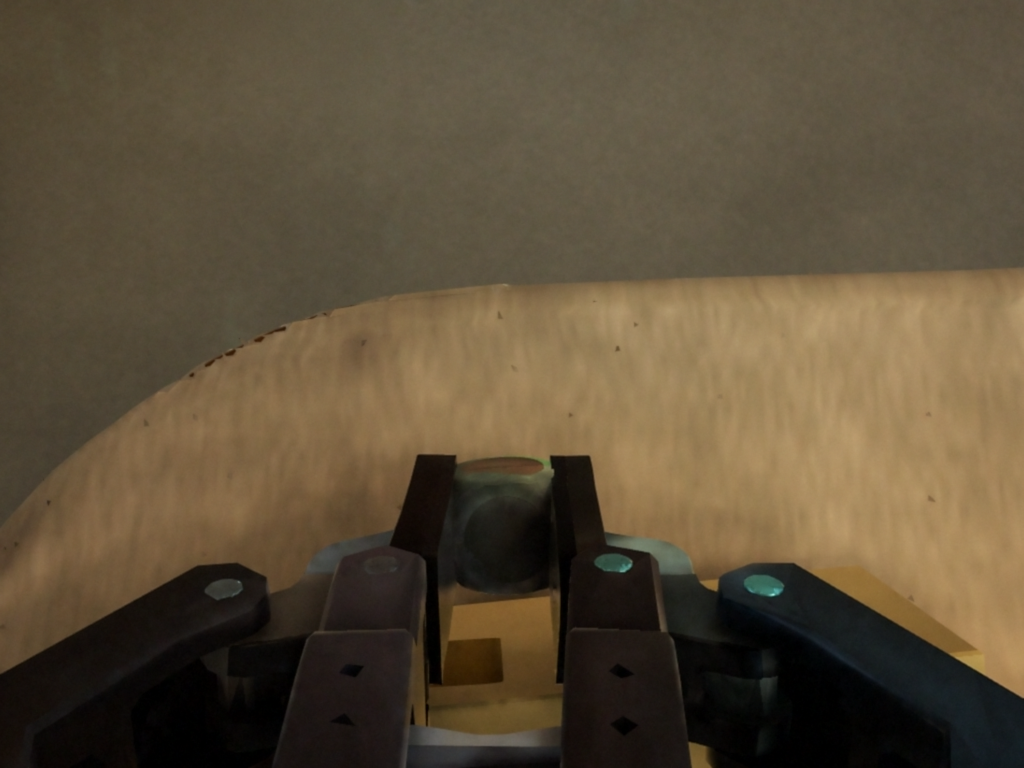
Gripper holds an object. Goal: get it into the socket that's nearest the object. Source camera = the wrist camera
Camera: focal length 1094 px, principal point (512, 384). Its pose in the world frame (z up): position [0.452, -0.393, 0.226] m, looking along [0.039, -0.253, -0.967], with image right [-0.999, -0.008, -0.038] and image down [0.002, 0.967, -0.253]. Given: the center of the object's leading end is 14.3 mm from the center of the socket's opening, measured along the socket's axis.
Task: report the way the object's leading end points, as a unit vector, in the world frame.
[-0.08, 0.90, -0.42]
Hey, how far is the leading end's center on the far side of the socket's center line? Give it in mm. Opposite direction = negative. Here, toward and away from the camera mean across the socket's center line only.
-3.1
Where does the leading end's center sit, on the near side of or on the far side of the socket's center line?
near side
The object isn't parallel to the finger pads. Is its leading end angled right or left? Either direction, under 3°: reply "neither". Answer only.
right
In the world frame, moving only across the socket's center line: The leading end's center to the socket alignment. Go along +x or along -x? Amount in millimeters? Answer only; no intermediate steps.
13.8 mm +x
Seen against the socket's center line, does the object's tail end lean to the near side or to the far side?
near side
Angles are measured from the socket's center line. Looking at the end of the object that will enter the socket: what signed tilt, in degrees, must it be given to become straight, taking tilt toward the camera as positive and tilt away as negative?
5°
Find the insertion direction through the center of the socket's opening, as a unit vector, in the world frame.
[-0.09, 0.94, -0.34]
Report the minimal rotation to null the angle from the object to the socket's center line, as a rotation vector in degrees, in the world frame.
[5, 1, 0]
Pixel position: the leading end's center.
(510, 577)
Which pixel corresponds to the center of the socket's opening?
(437, 662)
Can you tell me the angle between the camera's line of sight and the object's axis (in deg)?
70
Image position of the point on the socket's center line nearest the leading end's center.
(429, 580)
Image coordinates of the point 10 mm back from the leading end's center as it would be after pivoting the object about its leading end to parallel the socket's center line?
(504, 518)
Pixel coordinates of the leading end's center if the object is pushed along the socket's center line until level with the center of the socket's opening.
(517, 659)
